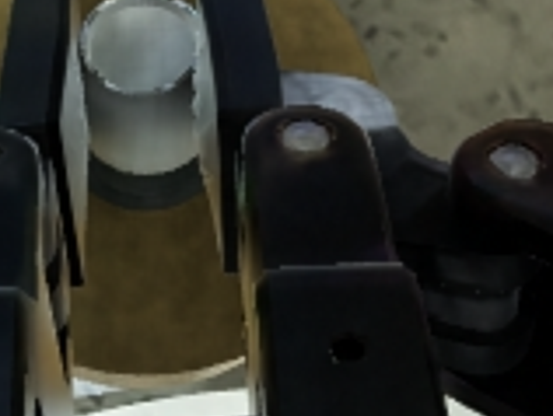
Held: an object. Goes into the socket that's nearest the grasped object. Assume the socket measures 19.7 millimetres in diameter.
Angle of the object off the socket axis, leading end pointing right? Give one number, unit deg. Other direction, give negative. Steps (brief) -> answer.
Leading end at [148, 114]
10 mm back along its center line: [144, 78]
If it were straight, that would be at [150, 90]
The difference has a component of 7.6 px left
At about 8.02 px/mm, that's 7.6 / 8.02 = 0.9 mm
Its rear end leans asin(0.9 / 10) = 5° that way, so its leading end points right
Answer: 5
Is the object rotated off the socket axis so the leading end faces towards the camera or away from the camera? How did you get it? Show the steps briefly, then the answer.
If it were straight, the object would be seen about 18° from end-on
It's seen about 27° from end-on
Its rear end leans 27 - 18 = 9° away from the camera, so its leading end points towards the camera
Answer: Towards
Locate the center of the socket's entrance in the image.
[146, 128]
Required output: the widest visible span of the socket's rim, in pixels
140
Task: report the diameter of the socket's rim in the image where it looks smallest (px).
132
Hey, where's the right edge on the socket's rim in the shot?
[215, 135]
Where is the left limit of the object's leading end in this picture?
[79, 110]
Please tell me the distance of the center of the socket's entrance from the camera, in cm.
15.5 cm
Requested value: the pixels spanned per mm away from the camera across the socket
6.8
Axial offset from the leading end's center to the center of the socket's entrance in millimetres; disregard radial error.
8.6 mm
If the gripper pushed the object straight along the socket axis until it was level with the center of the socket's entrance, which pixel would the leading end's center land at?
[146, 132]
